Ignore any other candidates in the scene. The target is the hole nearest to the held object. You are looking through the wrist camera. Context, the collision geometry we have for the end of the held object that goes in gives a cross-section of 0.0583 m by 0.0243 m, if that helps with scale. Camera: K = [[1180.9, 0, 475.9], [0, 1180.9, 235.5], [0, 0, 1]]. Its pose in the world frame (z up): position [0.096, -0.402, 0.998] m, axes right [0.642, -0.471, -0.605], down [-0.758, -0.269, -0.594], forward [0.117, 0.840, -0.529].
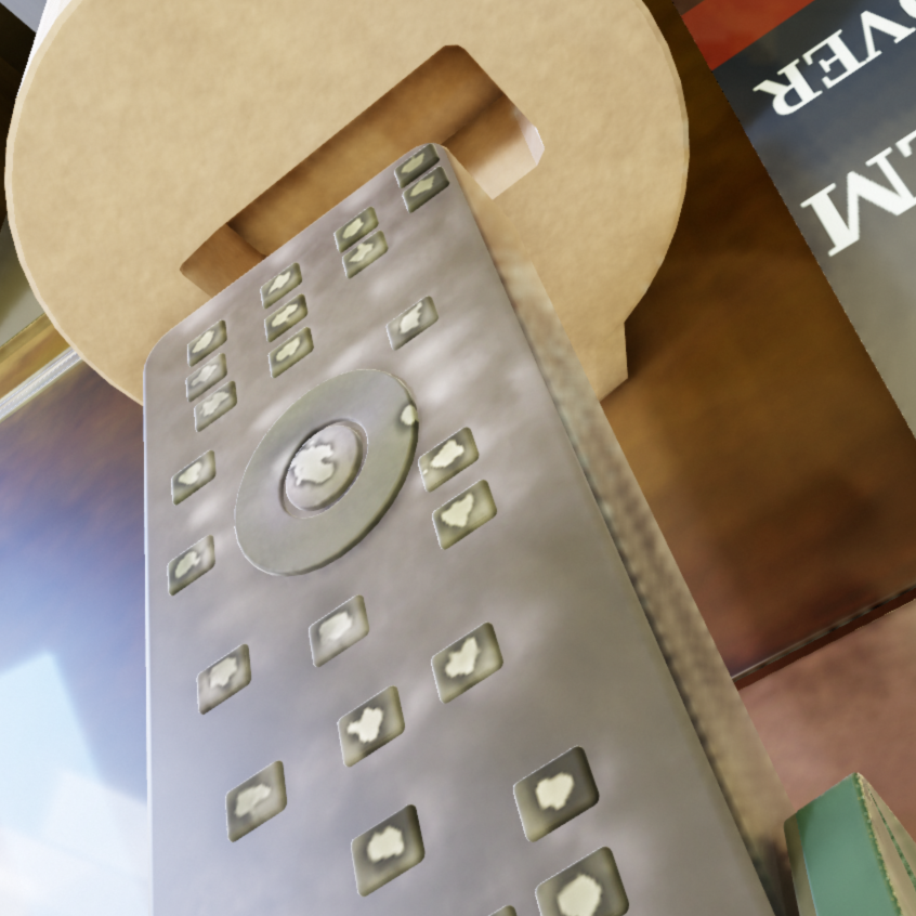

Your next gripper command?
Swing the held object's tail end 3 degrees left, pivoting on its leading end. Roll it 3 degrees counterclockwise, as seen from its tail end. Shift the held object 7.5 mm right. Then slide it straight in.
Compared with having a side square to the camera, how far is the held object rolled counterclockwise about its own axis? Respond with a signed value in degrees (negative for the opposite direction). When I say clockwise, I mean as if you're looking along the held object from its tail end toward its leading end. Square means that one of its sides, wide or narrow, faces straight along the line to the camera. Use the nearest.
28
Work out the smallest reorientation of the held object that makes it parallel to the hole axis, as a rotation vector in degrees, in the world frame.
[-2, 1, -2]
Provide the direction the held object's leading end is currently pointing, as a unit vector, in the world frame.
[0.36, 0.93, 0.04]
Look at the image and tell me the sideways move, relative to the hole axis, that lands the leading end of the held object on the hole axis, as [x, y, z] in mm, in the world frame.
[5.8, -2.5, -4.0]
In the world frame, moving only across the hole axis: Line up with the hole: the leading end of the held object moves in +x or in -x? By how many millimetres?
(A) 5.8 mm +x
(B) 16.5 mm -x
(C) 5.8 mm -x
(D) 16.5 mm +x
A
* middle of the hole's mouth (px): (364,208)
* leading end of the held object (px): (329,282)
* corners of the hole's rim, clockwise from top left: (171,266), (454,37), (556,151), (287,356)
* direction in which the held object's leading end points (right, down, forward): [-0.23, -0.55, 0.80]
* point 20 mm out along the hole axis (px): (377,276)
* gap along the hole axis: 19.5 mm
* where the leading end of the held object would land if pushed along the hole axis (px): (321,216)
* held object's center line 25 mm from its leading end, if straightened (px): (342,386)
